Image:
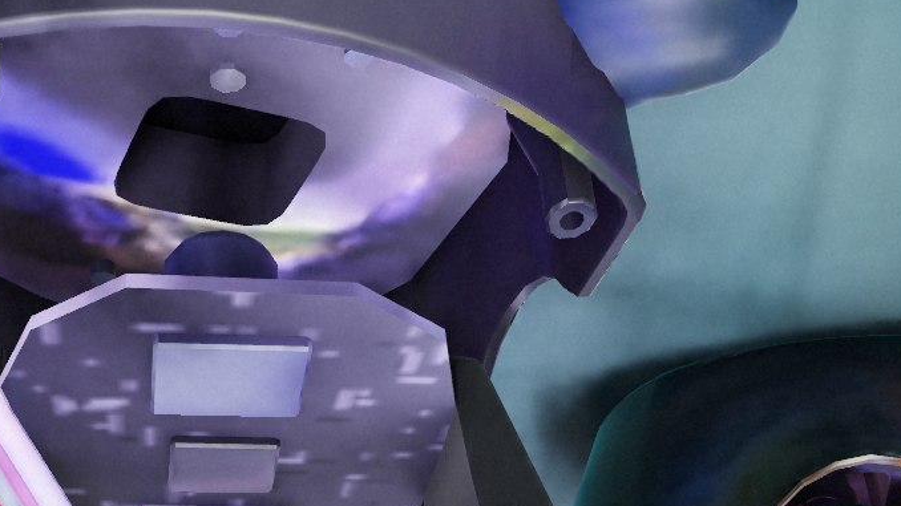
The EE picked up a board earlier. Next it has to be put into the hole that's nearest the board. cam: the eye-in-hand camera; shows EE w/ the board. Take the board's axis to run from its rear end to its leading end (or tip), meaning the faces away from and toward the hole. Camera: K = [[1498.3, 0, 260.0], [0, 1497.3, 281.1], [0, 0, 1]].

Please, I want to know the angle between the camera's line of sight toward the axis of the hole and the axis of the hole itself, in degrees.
52
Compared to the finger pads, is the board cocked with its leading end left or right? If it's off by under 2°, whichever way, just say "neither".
neither
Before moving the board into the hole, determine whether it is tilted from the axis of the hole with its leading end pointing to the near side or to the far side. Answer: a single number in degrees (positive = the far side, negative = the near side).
0
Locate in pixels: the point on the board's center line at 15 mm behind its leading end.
[220, 382]
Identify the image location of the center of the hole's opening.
[218, 164]
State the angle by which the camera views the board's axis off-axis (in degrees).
56
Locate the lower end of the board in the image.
[220, 257]
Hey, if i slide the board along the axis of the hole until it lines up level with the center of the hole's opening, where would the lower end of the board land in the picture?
[219, 137]
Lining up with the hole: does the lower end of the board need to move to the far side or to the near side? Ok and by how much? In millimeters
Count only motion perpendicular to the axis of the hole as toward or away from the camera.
4.9 mm to the far side
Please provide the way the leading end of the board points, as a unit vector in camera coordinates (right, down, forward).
[-0.02, -0.84, 0.55]
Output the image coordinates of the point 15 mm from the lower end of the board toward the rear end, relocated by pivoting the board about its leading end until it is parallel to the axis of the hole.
[221, 382]
